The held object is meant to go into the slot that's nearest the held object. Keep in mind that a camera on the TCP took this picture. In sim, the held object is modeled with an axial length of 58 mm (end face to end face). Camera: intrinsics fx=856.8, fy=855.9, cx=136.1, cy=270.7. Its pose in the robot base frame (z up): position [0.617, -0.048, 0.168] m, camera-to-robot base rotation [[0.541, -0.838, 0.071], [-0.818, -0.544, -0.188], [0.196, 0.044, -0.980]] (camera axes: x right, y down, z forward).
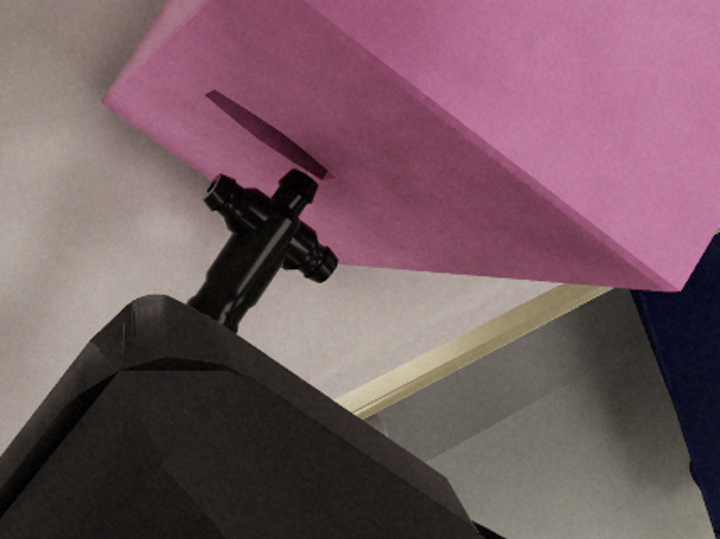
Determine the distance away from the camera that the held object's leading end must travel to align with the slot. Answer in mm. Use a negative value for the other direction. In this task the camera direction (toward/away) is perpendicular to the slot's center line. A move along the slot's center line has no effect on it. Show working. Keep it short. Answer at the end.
Leading end at [304, 177], slot at [270, 136]
Gap along the axis ≈ 3.0 mm
Pushed straight in, it lands at [315, 160]
Its miss has a component of 3.7 px towards the camera
Scale that way ≈ 2.01 px/mm
Offset = 3.7 / 2.01 = 1.8 mm
Answer: 1.8
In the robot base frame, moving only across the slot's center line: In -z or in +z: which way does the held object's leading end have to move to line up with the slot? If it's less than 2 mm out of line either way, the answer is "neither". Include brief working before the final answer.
Move right ≈ -7.3 mm, along [0.00, -0.96, 0.26]
Move away from the camera ≈ 1.8 mm, along [0.00, -0.26, -0.96]
z: -7.3 × 0.26 + 1.8 × -0.96 = -3.6 mm
Answer: -z
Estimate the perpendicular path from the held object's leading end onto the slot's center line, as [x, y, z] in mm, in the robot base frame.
[0.0, 6.6, -3.7]
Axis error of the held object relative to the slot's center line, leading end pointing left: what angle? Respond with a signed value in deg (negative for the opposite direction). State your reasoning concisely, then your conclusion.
Leading end at [304, 177]
20 mm back along its center line: [226, 294]
If it were straight, that would be at [229, 296]
The difference has a component of 2.7 px left
At about 7.15 px/mm, that's 2.7 / 7.15 = 0.4 mm
Its rear end leans asin(0.4 / 20) = 1° that way, so its leading end points right
Answer: -1
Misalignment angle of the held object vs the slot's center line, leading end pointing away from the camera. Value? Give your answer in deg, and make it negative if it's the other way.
-2
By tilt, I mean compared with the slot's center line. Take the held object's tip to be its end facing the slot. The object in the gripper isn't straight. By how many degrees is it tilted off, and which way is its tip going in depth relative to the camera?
2°, tip toward the camera
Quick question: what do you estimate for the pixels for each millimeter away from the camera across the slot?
2.0
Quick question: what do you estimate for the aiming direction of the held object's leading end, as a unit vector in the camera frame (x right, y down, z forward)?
[0.56, -0.83, 0.04]
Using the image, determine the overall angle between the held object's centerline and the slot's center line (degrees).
2
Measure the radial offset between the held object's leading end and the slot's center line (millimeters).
7.5
